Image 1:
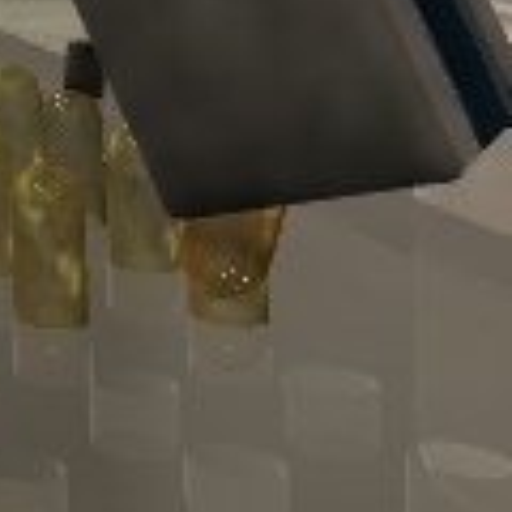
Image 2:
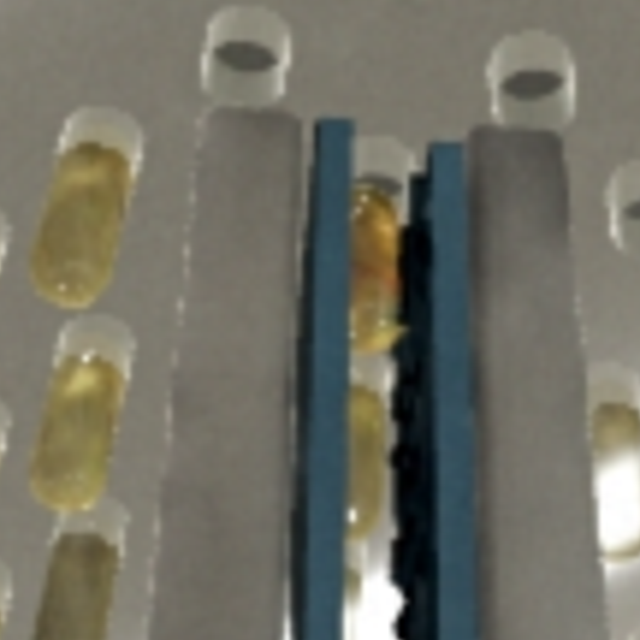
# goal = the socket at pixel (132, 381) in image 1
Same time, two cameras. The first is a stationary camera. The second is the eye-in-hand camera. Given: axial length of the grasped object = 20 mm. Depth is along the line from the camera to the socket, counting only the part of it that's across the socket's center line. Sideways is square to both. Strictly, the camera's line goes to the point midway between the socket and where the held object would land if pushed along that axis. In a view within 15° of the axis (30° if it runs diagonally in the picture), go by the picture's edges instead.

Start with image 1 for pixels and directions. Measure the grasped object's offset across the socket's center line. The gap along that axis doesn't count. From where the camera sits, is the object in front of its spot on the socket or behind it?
in front
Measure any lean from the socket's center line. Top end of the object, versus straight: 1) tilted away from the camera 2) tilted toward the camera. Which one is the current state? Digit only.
2
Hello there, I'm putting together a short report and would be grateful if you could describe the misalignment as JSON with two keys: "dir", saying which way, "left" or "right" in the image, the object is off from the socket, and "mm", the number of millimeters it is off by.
{"dir": "right", "mm": 5.9}
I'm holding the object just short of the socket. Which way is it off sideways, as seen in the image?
Right.
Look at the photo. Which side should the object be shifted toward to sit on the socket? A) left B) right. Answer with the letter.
A
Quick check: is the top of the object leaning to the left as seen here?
No.
